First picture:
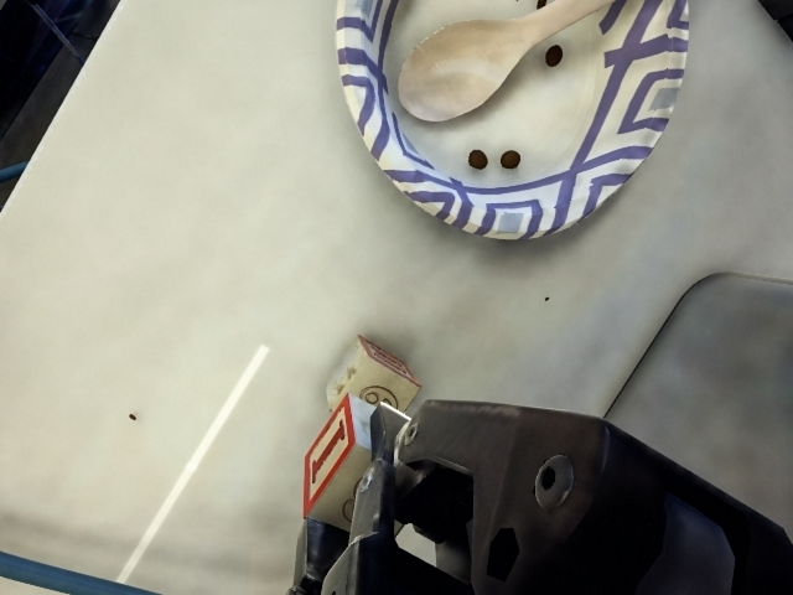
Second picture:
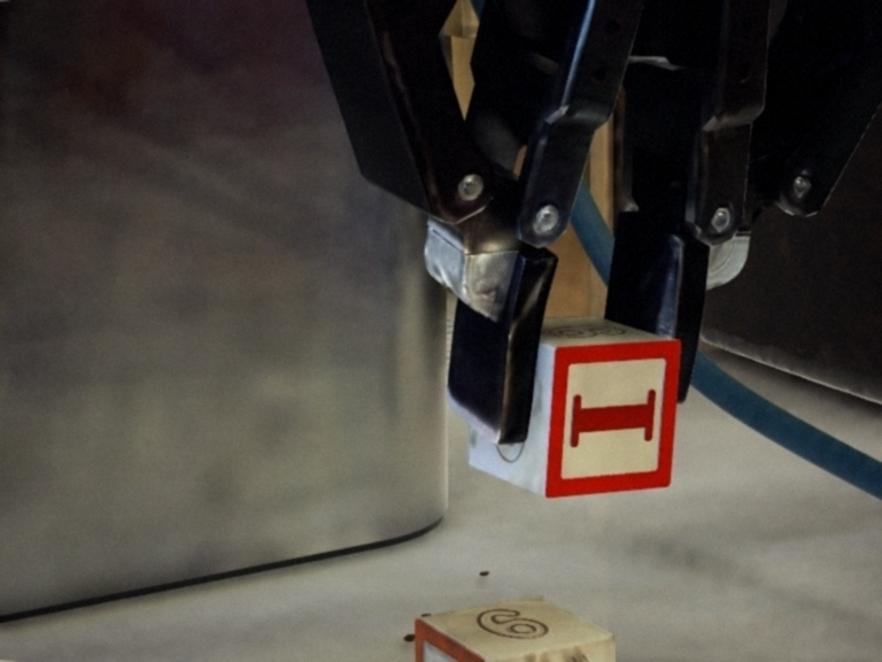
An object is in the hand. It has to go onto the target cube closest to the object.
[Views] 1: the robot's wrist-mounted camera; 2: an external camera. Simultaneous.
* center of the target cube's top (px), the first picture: (377, 399)
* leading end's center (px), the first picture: (361, 441)
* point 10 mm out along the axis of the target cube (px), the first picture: (381, 409)
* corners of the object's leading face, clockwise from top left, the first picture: (347, 391), (417, 427), (373, 487), (303, 456)
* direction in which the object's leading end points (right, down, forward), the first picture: [-0.19, -0.28, 0.94]
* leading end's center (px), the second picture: (567, 476)
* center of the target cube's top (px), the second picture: (514, 626)
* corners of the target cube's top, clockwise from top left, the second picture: (413, 616), (540, 593), (617, 635), (485, 660)
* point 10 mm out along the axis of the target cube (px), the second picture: (514, 579)
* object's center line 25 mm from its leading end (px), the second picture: (573, 352)
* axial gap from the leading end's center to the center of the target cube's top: 33.0 mm
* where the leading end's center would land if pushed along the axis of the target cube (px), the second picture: (566, 633)
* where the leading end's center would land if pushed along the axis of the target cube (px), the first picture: (351, 402)
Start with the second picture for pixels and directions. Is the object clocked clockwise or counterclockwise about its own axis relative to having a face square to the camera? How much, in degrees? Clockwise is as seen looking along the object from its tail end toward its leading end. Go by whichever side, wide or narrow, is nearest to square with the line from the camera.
counterclockwise, 33°
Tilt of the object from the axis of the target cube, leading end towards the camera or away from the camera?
towards
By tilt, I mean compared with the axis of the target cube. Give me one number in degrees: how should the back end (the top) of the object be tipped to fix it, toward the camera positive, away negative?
+4°
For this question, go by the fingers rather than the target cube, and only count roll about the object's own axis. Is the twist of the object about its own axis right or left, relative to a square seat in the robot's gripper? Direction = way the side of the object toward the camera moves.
left
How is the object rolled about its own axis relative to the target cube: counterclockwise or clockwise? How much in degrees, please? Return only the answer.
counterclockwise, 2°
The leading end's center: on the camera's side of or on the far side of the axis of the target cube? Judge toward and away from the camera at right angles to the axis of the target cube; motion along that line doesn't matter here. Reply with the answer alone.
camera's side
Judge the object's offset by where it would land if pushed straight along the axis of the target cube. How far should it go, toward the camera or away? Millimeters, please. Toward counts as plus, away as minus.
-4.5 mm
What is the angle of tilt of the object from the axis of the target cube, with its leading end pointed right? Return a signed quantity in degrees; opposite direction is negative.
-3
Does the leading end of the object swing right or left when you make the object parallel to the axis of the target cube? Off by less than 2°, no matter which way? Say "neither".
right
